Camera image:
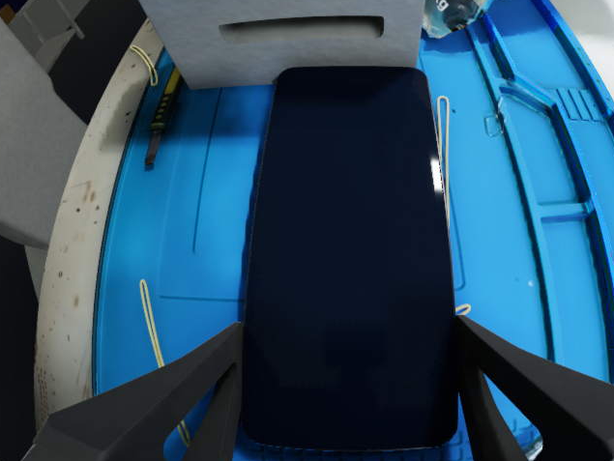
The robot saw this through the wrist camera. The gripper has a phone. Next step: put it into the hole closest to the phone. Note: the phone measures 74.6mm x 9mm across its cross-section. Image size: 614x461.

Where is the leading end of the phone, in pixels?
(352, 70)
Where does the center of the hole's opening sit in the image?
(298, 28)
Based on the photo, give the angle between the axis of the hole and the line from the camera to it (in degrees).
39°
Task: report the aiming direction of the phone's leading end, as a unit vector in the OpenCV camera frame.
[0.00, -0.91, 0.42]
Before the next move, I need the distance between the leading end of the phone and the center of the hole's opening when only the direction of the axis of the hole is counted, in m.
0.0026 m
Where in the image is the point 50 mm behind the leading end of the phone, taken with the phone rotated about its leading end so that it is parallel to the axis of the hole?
(344, 153)
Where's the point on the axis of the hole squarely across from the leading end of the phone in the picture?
(297, 31)
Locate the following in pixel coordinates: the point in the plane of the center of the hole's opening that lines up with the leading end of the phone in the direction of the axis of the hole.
(352, 67)
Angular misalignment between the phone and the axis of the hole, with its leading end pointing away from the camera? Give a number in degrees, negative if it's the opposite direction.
+1
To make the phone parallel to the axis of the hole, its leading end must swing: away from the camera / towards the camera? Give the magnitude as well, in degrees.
Towards, 1°
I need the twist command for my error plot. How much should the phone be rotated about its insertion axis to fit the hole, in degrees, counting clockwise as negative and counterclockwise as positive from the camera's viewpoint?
2°
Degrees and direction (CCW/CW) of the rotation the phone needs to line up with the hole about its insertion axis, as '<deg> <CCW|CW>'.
2 CCW
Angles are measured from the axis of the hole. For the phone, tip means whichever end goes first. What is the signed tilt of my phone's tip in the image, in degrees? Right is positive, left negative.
-3°
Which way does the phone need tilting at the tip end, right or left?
Right
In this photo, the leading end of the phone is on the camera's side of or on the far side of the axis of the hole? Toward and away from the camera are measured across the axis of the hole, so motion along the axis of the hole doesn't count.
Far side
